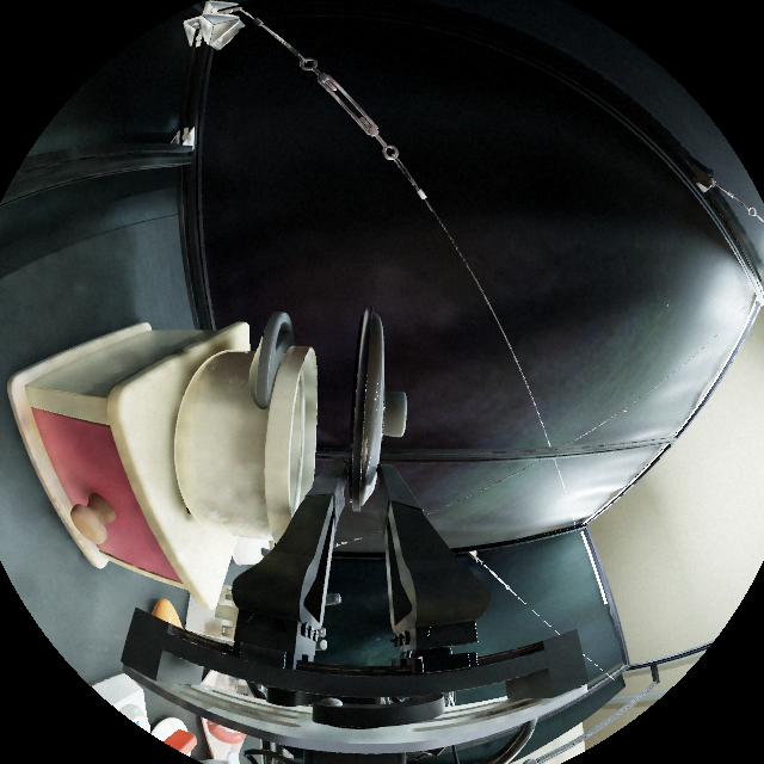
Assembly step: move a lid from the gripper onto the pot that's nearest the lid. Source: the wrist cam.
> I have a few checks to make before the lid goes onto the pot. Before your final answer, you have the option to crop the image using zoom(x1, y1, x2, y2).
zoom(70, 140, 540, 610)
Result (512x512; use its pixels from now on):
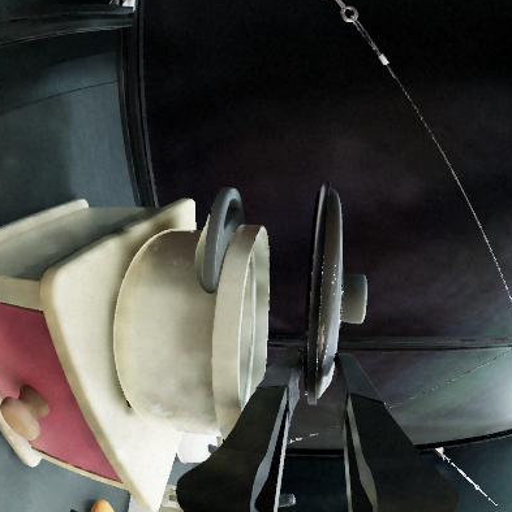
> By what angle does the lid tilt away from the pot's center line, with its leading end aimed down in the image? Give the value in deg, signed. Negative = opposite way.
-1
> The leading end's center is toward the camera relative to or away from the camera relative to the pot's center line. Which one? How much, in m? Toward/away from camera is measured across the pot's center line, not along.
Hard to tell from this view: somewhere between 0.0070 m toward and 0.0140 m away. I'd look again from closer, or from another side.
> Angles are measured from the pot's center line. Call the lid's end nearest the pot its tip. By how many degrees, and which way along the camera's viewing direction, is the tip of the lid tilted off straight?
5° away from the camera
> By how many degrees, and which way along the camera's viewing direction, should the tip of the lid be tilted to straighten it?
5° toward the camera
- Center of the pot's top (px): (258, 337)
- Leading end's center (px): (312, 292)
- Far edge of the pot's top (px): (268, 331)
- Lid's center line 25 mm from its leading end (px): (358, 295)
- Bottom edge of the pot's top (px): (256, 440)
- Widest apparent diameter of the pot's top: 224 px
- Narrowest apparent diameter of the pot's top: 28 px
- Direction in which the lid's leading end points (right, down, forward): [-1.00, -0.06, -0.04]
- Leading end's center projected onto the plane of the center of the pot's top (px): (262, 289)
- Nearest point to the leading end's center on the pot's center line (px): (311, 340)
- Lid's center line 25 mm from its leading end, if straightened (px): (357, 294)
